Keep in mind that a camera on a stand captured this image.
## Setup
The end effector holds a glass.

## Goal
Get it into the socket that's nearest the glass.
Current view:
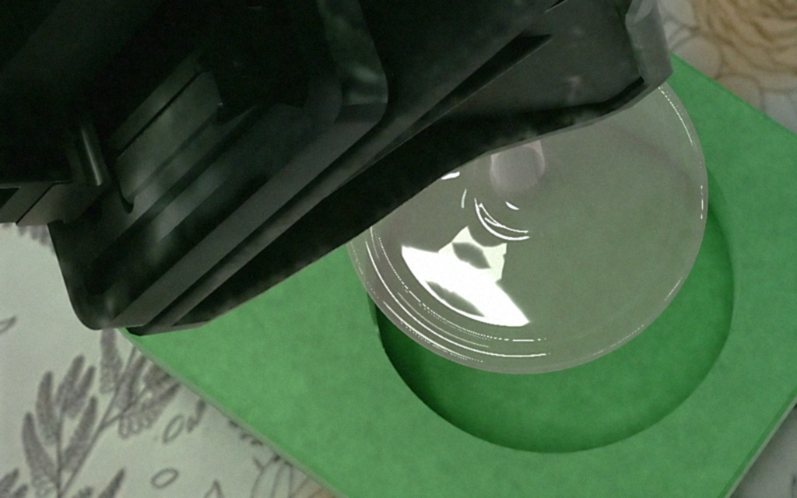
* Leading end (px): [522, 195]
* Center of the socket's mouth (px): [551, 267]
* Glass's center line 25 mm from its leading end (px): [517, 157]
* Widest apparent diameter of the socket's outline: 375 px
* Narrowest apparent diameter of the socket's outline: 362 px
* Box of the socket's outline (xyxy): [366, 89, 740, 452]
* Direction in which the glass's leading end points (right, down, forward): [0.09, 0.25, 0.96]
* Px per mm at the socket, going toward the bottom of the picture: 5.1
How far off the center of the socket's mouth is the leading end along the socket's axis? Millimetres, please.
Unclear when looking along the axis: probably 0 to 28 mm. A look from the side would help.
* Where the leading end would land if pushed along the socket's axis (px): [523, 199]
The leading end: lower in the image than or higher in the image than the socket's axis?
Higher
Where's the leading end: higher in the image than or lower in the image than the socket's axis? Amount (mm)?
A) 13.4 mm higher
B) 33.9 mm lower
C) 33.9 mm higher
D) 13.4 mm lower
A
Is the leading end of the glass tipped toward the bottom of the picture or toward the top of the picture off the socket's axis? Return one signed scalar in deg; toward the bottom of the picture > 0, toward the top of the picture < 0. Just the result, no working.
1
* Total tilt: 1°
